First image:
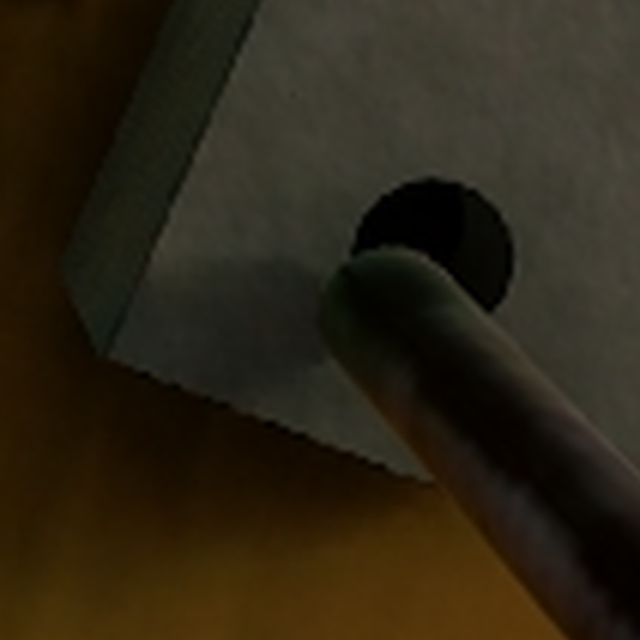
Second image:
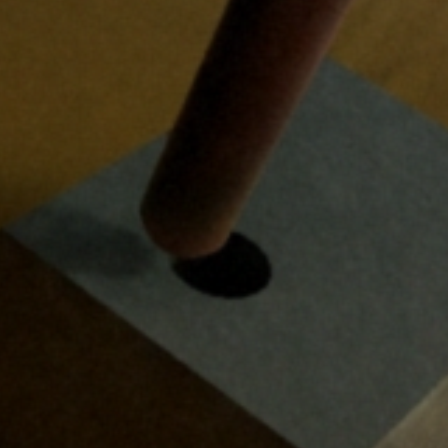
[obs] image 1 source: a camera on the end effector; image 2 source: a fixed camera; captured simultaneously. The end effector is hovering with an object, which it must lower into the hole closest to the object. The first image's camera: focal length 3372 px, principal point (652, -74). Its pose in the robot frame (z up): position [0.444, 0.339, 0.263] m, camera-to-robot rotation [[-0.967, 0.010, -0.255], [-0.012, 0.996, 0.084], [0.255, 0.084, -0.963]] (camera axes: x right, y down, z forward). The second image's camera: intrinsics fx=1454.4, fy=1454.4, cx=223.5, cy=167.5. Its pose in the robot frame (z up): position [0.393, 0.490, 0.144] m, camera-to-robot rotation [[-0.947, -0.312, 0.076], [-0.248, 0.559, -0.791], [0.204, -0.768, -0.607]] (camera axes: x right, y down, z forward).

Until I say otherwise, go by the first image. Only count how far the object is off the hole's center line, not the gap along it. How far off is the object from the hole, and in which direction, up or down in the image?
1.8 mm down
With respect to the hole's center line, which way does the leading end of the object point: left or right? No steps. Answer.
Left
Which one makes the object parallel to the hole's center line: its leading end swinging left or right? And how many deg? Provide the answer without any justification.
8 degrees right
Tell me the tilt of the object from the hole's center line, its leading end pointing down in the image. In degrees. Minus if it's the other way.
-10
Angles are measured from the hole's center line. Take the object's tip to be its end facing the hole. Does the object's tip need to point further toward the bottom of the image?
Yes
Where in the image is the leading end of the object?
(374, 300)
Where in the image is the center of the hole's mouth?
(433, 259)
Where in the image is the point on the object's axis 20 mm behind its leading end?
(482, 421)
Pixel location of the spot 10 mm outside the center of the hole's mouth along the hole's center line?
(464, 287)
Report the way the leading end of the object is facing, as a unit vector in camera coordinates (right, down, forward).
[-0.39, -0.26, 0.88]
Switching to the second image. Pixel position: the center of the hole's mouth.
(219, 261)
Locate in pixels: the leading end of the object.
(178, 229)
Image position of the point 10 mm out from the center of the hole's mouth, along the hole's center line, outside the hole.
(240, 186)
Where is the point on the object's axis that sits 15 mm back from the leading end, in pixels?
(223, 135)
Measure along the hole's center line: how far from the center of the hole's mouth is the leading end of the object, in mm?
3.8 mm
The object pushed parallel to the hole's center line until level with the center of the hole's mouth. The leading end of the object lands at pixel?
(171, 257)
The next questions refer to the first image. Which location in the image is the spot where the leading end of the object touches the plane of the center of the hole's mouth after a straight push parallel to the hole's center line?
(364, 289)
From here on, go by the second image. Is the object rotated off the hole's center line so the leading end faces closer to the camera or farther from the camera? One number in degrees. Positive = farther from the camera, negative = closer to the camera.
11
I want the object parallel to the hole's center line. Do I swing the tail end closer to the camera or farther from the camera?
Farther
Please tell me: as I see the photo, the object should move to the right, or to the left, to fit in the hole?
To the right
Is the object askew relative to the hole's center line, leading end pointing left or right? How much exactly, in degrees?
8 degrees left
